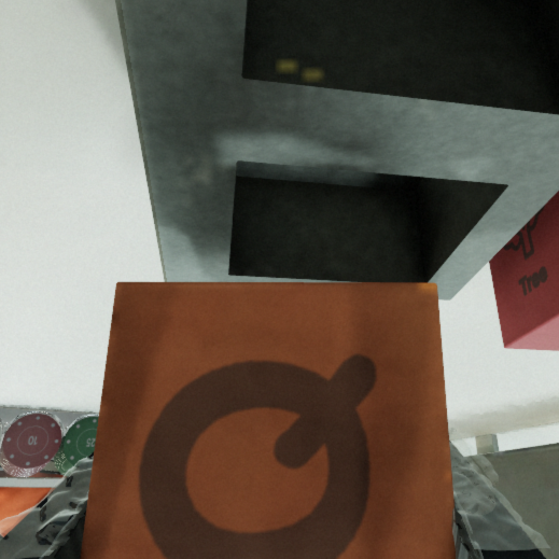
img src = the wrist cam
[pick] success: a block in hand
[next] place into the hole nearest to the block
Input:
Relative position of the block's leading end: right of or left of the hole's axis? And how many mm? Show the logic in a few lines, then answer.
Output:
Leading end at (285, 313), hole at (350, 235)
Gap along the axis ≈ 19.8 mm
Pushed straight in, it lands at (287, 224)
Its miss has a component of 62.4 px left
Scale that way ≈ 4.6 px/mm
Offset = 62.4 / 4.6 = 13.6 mm
Final answer: Left, 13.6 mm

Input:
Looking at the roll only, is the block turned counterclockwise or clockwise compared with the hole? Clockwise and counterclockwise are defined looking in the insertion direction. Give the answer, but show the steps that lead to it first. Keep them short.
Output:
Across its leading end, its midline runs from (155, 314) to (413, 312)
Matched to the hole, that would run from (152, 309) to (408, 316)
So it's rolled about 9° counterclockwise
Final answer: Counterclockwise

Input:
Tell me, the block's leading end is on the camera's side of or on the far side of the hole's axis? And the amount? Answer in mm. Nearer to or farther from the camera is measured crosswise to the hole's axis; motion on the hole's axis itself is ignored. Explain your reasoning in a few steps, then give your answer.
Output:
Leading end at (285, 313), hole at (350, 235)
Gap along the axis ≈ 19.8 mm
Pushed straight in, it lands at (287, 224)
Its miss has a component of 12.0 px towards the camera
Scale that way ≈ 2.15 px/mm
Offset = 12.0 / 2.15 = 5.6 mm
Final answer: Camera's side, 5.6 mm

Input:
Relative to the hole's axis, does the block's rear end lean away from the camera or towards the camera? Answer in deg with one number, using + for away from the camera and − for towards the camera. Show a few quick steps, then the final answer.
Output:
If it were straight, the block would be seen about 70° from end-on
It's seen about 78° from end-on
Its rear end leans 78 - 70 = 8° away from the camera, so its leading end points towards the camera
Final answer: +8

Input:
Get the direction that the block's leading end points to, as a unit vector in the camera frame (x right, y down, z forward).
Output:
[-0.02, -0.93, 0.37]

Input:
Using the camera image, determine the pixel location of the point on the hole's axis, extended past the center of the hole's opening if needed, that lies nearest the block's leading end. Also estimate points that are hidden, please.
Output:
(353, 321)

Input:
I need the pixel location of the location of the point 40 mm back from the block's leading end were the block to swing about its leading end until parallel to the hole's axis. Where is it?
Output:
(280, 548)
